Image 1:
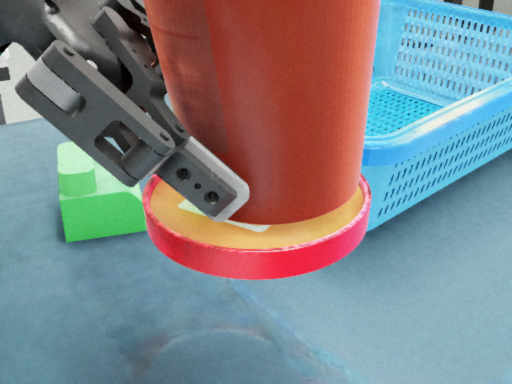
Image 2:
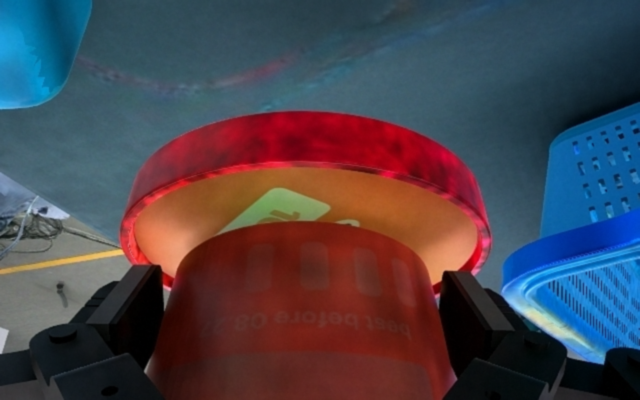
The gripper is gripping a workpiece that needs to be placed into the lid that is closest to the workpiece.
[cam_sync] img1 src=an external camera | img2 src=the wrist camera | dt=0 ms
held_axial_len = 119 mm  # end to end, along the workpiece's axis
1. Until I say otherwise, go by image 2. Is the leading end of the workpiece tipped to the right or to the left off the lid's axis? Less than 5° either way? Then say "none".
none
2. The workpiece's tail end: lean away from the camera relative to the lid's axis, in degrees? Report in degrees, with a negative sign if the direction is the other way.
-3.6
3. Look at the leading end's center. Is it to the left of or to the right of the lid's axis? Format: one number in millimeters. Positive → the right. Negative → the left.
-1
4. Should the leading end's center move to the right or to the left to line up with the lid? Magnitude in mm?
1 mm right
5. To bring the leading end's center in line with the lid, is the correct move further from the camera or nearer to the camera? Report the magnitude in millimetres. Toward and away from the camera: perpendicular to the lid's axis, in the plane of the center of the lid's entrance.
10 mm nearer
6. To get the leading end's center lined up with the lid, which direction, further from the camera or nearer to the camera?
nearer
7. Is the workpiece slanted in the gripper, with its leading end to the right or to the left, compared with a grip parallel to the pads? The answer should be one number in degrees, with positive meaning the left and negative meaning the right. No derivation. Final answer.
0.4
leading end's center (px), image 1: (276, 183)
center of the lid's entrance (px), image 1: (256, 189)
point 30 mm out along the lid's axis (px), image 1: (255, 135)
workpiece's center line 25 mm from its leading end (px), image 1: (273, 138)
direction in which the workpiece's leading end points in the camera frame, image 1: [0.08, 0.88, 0.47]
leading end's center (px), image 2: (303, 284)
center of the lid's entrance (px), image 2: (306, 263)
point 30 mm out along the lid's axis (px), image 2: (304, 357)
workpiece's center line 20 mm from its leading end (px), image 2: (302, 342)
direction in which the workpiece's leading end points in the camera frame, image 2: [-0.01, -0.83, 0.56]
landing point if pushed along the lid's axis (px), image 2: (303, 275)
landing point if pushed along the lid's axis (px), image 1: (276, 189)
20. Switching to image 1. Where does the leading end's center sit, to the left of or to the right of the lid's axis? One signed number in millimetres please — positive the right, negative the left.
10
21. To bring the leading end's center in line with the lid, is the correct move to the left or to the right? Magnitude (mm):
10 mm left
